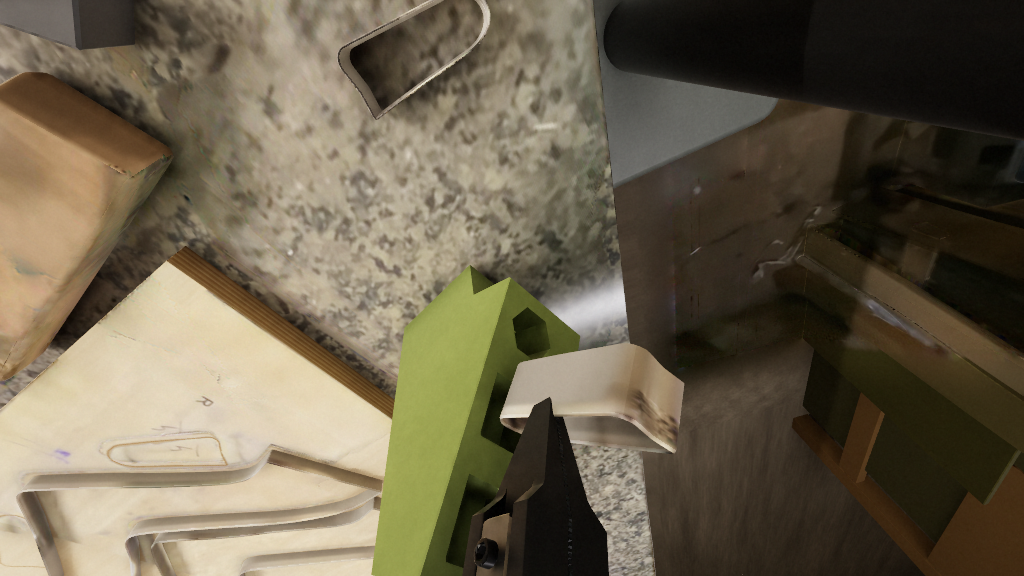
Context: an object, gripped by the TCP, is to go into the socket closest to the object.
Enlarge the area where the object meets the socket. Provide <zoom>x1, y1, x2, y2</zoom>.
<zoom>400, 190, 730, 520</zoom>
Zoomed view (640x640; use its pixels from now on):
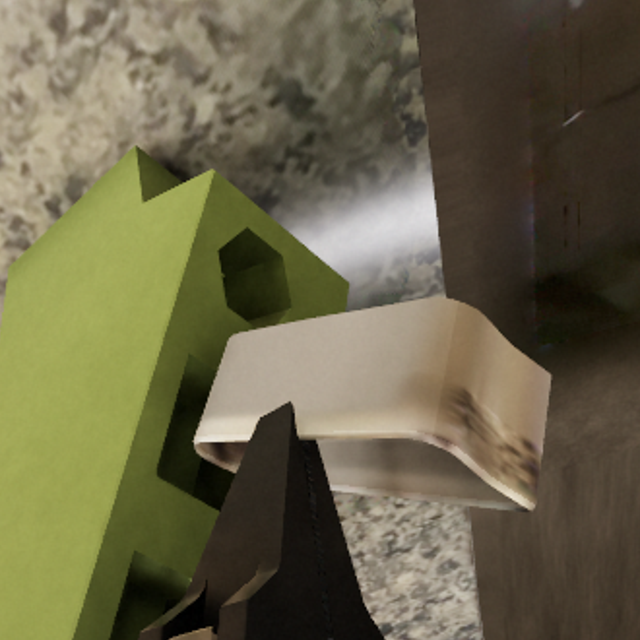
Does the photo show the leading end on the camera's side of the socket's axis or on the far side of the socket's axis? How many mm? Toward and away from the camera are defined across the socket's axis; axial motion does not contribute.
Far side, 0.1 mm
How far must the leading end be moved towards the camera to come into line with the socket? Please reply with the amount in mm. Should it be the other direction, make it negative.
0.1
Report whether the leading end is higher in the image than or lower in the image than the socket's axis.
Higher
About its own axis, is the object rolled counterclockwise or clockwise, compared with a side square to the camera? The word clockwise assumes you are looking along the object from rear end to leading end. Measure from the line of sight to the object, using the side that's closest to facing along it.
Clockwise
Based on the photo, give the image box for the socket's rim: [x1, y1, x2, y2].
[154, 352, 272, 528]
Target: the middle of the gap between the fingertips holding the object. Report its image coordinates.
(284, 383)
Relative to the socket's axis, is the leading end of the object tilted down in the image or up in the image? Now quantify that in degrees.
Up, 6.9°
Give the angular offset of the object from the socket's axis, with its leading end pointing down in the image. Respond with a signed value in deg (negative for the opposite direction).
-6.9
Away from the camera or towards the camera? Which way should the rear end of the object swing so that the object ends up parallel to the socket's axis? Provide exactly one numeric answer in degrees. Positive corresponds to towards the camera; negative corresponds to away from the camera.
-5.5
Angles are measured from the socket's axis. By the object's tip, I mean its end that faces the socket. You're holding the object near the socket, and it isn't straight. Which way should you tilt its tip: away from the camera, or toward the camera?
toward
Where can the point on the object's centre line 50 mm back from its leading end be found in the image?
(459, 404)
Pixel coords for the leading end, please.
(224, 408)
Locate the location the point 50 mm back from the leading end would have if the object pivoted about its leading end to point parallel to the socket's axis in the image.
(468, 357)
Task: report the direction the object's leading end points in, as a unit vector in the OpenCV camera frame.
[-0.64, 0.21, 0.74]
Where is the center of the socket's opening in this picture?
(218, 439)
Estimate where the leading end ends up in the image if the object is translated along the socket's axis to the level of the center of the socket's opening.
(214, 411)
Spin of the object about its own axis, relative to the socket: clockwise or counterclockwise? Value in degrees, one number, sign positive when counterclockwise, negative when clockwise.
0.7
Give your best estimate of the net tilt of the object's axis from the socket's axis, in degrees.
8.8°
